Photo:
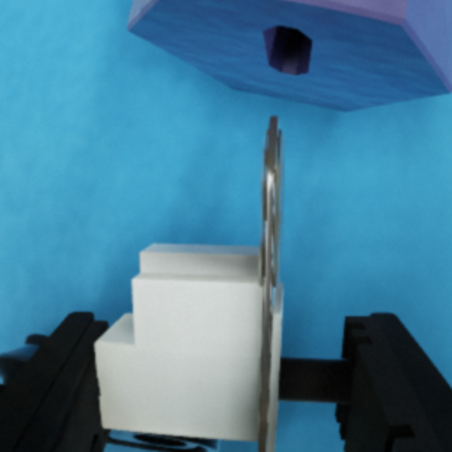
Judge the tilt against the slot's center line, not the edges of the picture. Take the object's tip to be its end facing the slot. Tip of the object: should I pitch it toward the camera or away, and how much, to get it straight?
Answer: Away, 4°
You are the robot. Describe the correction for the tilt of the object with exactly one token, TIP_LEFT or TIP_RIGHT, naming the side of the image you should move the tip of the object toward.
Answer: TIP_RIGHT
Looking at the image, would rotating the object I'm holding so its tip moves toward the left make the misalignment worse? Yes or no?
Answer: Yes
